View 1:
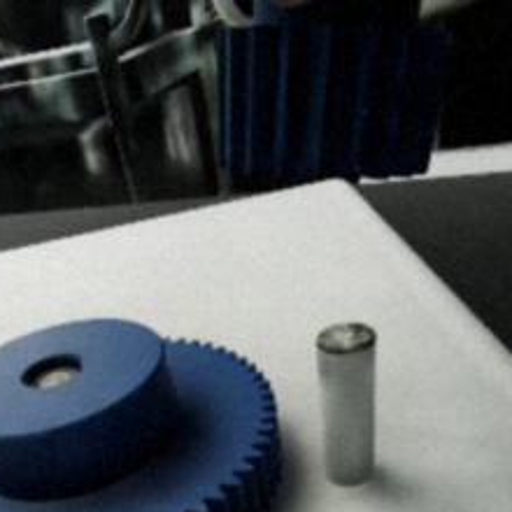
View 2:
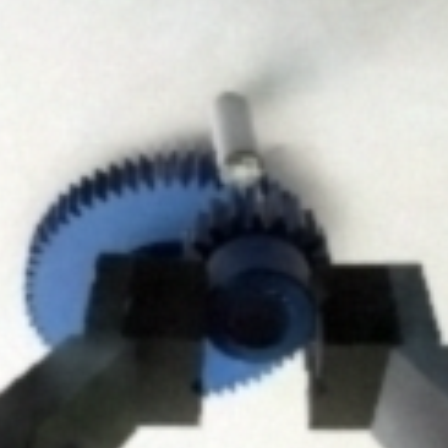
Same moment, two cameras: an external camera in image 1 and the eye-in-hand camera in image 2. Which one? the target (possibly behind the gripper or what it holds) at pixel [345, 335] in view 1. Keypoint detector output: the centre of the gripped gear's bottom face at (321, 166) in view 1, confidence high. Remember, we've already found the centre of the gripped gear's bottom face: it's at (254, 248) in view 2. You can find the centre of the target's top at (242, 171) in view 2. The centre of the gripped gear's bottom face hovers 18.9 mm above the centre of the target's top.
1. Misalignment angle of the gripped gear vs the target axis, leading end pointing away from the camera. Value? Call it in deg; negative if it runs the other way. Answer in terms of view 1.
-8

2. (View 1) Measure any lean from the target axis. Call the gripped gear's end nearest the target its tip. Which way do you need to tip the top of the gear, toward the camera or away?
toward

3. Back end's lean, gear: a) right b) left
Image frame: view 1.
a

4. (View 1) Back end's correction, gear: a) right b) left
b

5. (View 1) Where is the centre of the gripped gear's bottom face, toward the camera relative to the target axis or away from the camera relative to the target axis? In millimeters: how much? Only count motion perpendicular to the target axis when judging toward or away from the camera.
0 mm

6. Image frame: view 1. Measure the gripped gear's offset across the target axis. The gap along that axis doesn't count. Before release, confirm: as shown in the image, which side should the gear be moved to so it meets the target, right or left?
Right

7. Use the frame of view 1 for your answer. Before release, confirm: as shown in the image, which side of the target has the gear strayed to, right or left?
Left
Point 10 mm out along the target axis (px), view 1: (343, 252)
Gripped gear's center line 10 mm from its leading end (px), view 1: (333, 39)
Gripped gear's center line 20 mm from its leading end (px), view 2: (259, 316)
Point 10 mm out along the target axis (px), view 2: (249, 204)
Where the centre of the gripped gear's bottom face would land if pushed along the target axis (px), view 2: (241, 181)
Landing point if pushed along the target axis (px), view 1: (329, 338)

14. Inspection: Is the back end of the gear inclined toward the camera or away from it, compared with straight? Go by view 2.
The back end is inclined 12° toward the camera.

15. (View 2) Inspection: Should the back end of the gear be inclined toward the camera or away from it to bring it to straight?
The back end should be inclined 12° away from the camera.
